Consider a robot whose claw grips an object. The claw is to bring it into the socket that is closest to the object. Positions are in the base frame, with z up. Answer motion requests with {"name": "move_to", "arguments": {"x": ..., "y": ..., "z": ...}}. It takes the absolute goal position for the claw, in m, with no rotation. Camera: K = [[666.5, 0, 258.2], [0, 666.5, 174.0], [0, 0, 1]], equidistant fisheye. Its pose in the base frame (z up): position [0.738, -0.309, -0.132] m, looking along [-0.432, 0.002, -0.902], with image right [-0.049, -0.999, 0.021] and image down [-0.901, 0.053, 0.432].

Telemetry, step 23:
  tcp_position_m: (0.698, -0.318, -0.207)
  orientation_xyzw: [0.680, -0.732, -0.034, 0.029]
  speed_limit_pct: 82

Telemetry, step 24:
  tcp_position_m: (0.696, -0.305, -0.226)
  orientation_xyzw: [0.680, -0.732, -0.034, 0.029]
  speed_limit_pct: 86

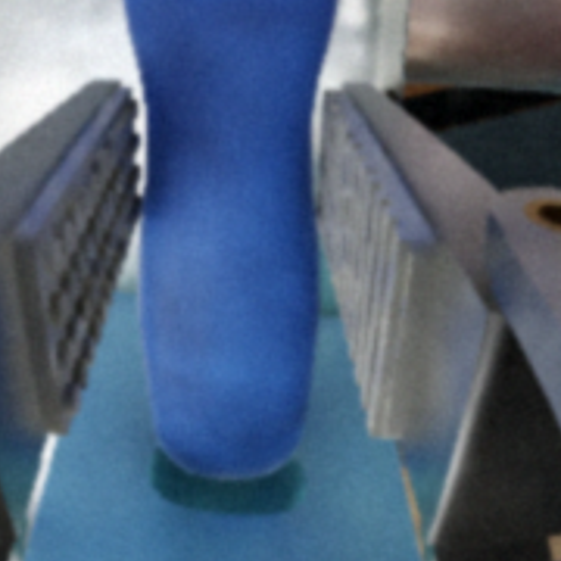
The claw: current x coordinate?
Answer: 0.696
